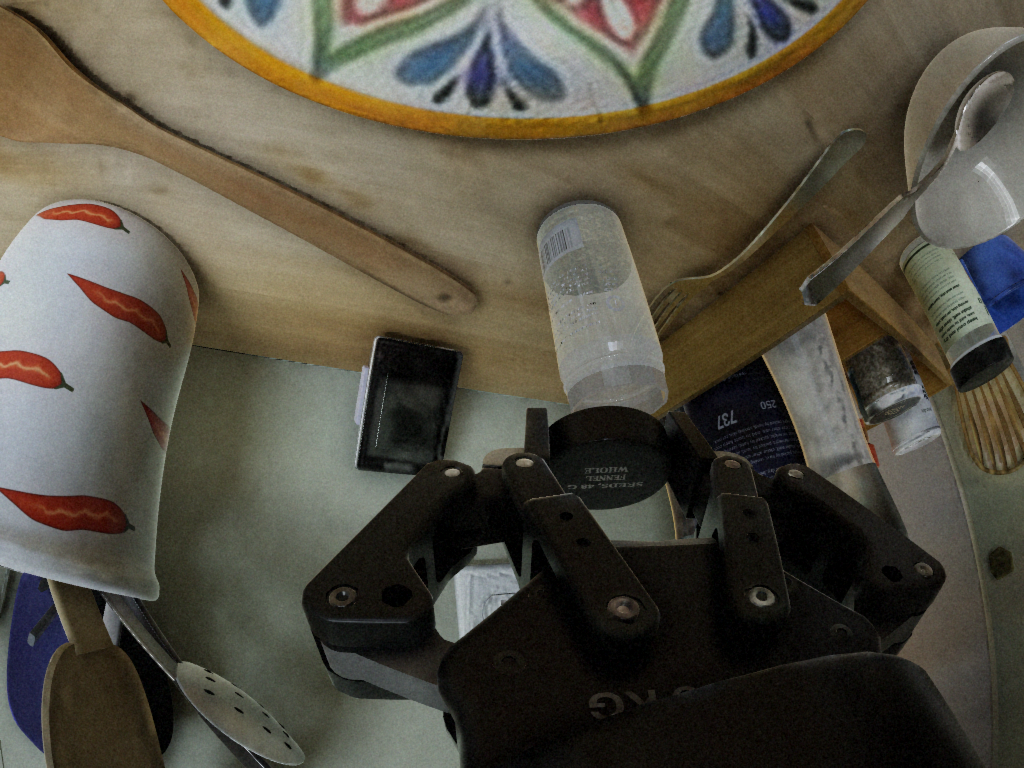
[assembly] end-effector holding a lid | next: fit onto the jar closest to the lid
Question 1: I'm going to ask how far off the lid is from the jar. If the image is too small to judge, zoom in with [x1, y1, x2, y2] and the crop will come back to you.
[500, 250, 770, 520]
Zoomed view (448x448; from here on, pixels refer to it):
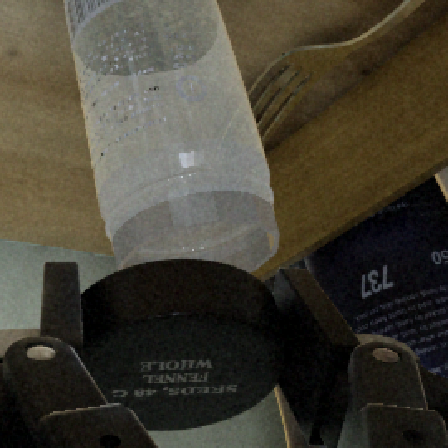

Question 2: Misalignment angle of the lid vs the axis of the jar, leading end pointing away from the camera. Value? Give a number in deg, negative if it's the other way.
17

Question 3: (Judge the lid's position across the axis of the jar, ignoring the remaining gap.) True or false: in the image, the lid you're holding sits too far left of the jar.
True

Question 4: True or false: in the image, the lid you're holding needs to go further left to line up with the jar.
False

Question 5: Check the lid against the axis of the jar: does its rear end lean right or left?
left

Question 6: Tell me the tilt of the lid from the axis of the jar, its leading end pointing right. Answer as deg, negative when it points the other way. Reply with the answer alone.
4

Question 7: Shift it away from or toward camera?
Away

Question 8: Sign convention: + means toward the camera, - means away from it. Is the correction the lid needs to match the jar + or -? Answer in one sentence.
The correction is -.
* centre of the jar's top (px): [199, 259]
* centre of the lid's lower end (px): [171, 328]
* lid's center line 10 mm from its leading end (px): [174, 366]
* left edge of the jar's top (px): [118, 276]
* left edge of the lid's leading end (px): [65, 342]
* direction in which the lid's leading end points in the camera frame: [0.05, -0.73, 0.68]
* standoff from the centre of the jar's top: 21.0 mm
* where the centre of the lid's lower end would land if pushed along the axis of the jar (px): [155, 242]
